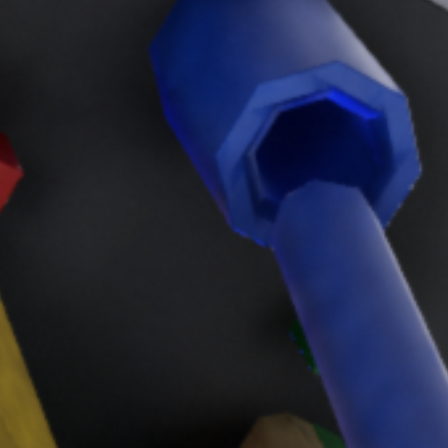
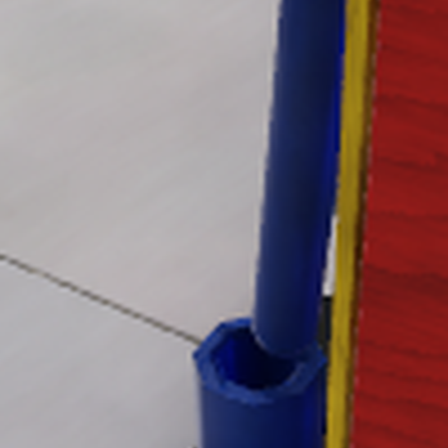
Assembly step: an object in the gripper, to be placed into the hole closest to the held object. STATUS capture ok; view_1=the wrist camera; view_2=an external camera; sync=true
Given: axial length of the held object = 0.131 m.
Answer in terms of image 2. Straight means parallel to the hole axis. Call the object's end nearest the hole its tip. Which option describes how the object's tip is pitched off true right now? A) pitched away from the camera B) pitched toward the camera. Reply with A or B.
A
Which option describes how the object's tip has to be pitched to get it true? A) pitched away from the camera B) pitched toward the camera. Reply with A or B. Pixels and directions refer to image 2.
B
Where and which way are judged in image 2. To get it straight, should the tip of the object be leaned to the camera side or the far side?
Lean it 4° to the camera side.
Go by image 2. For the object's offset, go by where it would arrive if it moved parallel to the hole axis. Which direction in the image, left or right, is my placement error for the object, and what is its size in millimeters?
Right, 3.3 mm
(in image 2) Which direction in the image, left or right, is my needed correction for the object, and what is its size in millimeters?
Left, 3.3 mm
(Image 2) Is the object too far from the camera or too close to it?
Too close to the camera, by 0.9 mm.
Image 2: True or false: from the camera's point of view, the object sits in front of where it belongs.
True
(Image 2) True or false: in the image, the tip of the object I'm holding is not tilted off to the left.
False
